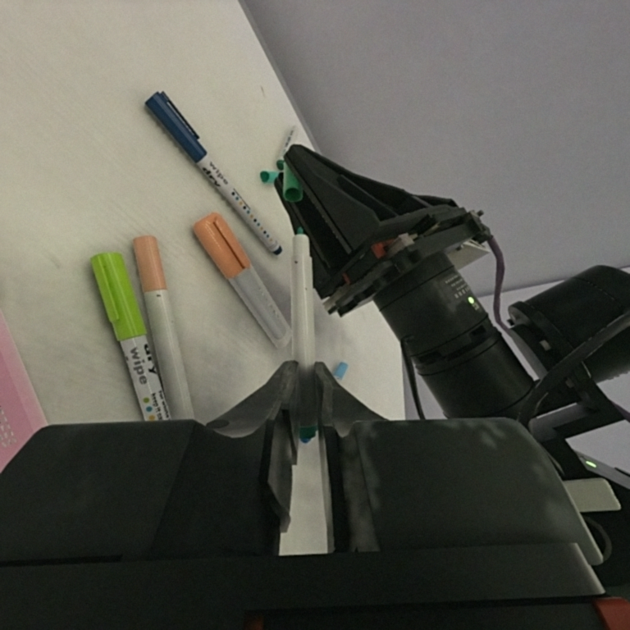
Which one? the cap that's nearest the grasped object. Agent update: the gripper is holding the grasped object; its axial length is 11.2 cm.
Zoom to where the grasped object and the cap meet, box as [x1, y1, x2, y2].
[210, 150, 350, 290]
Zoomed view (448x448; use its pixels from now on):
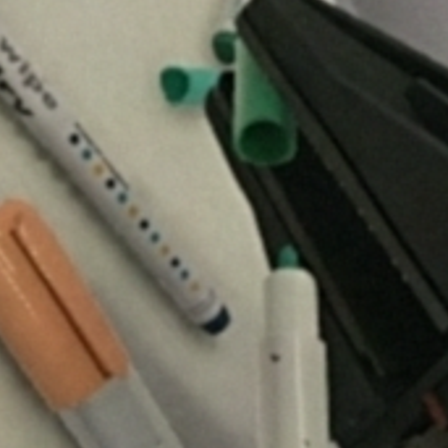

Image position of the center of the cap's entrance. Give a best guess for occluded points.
(264, 142)

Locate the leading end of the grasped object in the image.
(287, 247)

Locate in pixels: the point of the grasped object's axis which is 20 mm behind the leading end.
(290, 354)

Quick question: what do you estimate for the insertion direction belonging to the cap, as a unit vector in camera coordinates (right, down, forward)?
[-0.03, -0.90, 0.44]

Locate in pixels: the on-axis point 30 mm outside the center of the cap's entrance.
(264, 260)

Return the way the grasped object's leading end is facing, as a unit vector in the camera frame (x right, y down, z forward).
[-0.04, -0.98, 0.18]

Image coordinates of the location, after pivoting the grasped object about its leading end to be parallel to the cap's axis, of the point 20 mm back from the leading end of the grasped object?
(288, 337)

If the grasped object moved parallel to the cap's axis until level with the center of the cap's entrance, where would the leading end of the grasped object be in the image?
(286, 134)

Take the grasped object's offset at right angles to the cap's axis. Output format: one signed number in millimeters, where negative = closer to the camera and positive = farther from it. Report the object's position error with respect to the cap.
-2

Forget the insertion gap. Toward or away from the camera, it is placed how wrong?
Too much toward the camera

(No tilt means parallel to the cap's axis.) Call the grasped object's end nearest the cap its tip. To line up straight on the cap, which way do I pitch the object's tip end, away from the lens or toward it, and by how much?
Away from the lens, 15.8°

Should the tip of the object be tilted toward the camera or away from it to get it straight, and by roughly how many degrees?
Away from the camera, 15.8°

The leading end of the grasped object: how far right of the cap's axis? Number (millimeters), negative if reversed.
4

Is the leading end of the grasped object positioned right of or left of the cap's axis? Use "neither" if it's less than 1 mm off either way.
Right

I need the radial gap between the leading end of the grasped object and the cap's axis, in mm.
5
